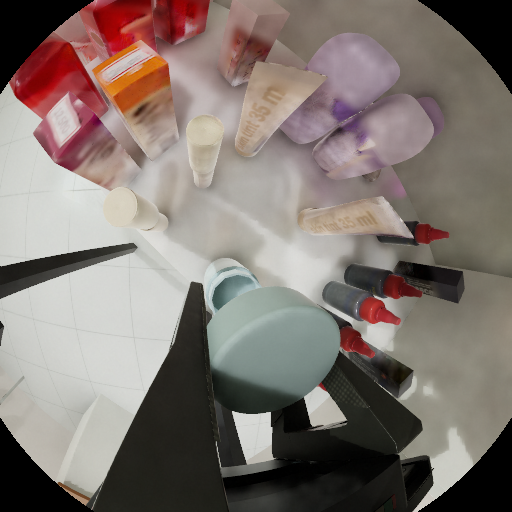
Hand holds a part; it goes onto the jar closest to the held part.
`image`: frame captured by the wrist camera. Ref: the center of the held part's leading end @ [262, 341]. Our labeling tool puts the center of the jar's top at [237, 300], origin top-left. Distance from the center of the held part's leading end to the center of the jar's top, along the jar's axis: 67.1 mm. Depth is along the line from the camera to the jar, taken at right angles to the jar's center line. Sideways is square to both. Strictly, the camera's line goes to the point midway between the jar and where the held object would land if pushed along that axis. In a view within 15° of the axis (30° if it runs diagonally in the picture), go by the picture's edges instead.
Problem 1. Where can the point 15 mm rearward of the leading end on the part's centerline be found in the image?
[281, 370]
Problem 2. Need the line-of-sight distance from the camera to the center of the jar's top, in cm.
13.6 cm
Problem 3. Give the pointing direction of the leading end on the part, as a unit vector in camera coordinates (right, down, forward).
[-0.34, -0.24, 0.91]
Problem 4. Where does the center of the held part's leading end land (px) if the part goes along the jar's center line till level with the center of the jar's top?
[231, 290]
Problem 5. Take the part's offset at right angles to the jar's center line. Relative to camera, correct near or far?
Far
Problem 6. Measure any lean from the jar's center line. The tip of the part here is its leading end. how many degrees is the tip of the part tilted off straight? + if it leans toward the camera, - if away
+9.2°
